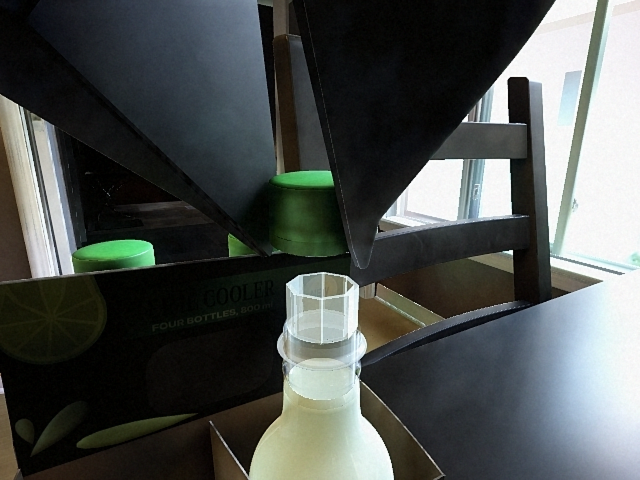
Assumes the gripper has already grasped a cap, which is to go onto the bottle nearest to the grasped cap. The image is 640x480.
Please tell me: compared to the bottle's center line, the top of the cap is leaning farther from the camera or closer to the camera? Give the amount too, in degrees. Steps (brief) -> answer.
If it were straight, the cap would be seen about 75° from end-on
It's seen about 70° from end-on
Its top leans 75 - 70 = 5° closer to the camera, so its bottom points farther from the camera
Final answer: 5° closer
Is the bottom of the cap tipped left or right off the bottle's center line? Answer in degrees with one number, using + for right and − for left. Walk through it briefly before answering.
Bottom at x=316, y=238
10 mm back along its center line: x=316, y=203
If it were straight, that would be at x=316, y=202
The difference has a component of 0.3 px left
At about 3.78 px/mm, that's 0.3 / 3.78 = 0.1 mm
Its top leans asin(0.1 / 10) = 1° that way, so its bottom points right
Final answer: +1
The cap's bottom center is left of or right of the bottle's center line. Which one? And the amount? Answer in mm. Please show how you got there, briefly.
Bottom at x=316, y=238, bottle at x=322, y=284
Gap along the axis ≈ 13.6 mm
Pushed straight on, it lands at x=316, y=285
Its miss has a component of 5.2 px left
Scale that way ≈ 3.53 px/mm
Offset = 5.2 / 3.53 = 1.5 mm
Final answer: 1.5 mm left
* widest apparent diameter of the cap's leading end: 94 px
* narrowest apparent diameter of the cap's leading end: 33 px
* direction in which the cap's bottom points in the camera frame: [0.00, 0.94, 0.35]
